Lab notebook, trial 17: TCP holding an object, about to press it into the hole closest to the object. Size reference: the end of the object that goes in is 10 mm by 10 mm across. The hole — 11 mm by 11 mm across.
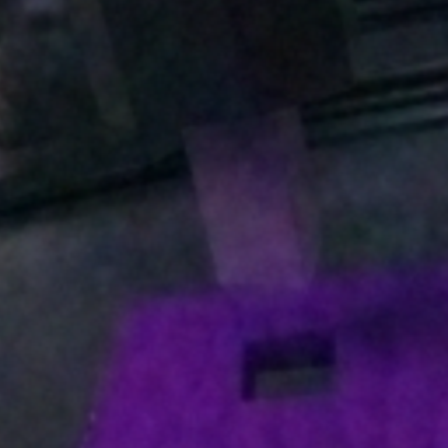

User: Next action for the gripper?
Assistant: Swing the object's back end 4° toward the camera, pivoting on its leading end. Roll it 12° counterclockwise, as seen from its back end. Move the object 1.5 mm toward the camera. Then slide it straight in.

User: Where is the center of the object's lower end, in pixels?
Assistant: (278, 292)

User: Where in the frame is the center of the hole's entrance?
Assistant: (291, 361)

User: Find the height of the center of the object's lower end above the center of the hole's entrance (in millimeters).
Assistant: 9.2 mm

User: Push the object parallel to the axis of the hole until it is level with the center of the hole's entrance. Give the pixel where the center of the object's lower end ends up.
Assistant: (289, 354)

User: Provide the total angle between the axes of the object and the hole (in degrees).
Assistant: 4°
